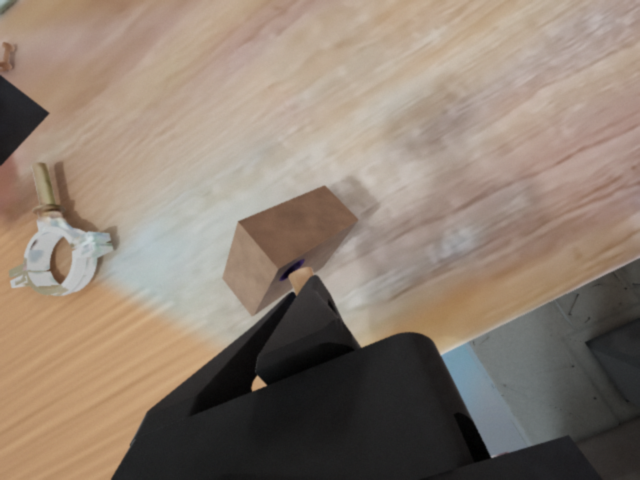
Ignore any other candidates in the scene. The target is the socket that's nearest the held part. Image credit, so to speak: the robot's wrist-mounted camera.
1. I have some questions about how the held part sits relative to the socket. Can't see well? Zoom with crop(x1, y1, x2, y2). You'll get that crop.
crop(240, 210, 340, 310)
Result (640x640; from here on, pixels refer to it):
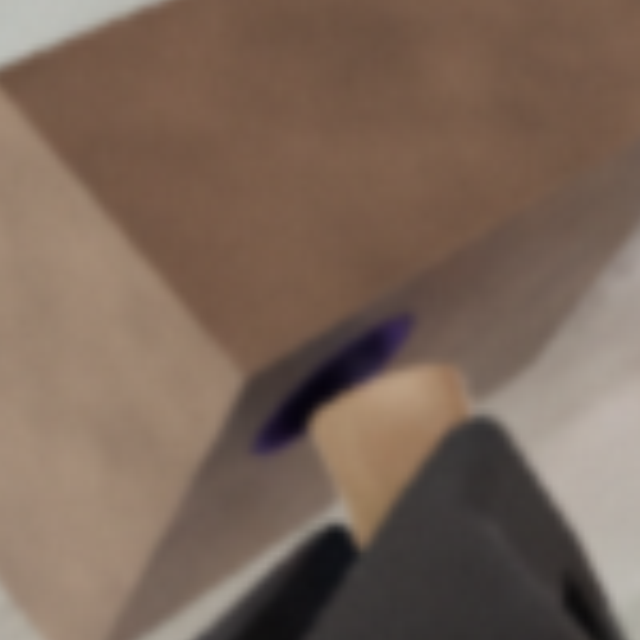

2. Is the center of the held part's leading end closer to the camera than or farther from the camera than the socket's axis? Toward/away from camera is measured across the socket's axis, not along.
Closer

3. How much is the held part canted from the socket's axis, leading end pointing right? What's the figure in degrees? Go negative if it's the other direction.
19.9

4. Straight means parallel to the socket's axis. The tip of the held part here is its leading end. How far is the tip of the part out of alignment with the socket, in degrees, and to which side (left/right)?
19.9 degrees, right

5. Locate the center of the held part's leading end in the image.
[385, 397]

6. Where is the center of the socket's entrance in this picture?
[335, 385]

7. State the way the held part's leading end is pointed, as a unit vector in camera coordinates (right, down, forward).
[-0.36, -0.88, 0.32]

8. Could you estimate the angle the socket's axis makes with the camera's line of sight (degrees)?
77.6 degrees

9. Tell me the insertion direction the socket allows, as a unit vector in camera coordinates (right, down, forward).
[-0.66, -0.72, 0.23]

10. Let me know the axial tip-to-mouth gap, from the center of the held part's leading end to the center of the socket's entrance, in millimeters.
5 mm

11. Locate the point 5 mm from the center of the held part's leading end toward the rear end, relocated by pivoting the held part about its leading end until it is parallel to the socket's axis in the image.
[428, 447]

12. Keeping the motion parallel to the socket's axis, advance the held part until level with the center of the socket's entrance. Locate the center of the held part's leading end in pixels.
[343, 349]
